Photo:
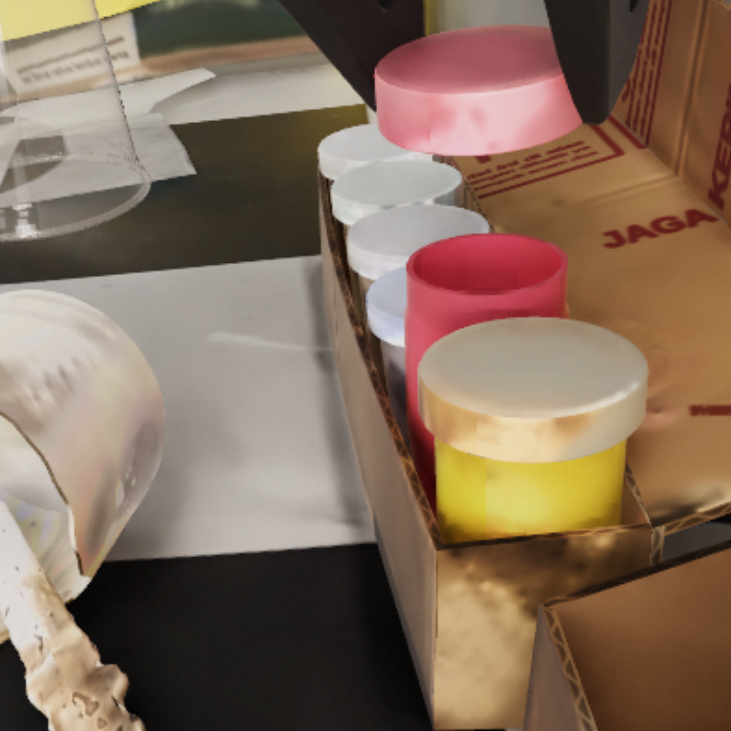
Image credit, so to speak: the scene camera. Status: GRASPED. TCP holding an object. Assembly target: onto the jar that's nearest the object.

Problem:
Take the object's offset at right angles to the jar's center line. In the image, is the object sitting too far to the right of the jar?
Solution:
No
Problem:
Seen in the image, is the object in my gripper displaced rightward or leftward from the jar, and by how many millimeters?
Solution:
Leftward, 0.9 mm
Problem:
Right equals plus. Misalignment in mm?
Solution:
-0.9 mm
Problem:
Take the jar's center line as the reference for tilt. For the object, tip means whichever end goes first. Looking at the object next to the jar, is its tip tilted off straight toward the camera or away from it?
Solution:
Its tip is tilted off away from the camera.
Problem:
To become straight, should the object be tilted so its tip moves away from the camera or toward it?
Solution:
It should be tilted so its tip moves toward the camera.
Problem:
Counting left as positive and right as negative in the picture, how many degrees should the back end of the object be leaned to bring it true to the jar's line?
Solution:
-2°
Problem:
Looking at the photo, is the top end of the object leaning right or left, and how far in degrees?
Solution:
Left, 2°
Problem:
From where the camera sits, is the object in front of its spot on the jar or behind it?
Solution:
in front
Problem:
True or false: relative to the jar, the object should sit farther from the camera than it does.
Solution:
True
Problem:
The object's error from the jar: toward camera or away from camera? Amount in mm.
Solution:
Toward camera, 2.1 mm.
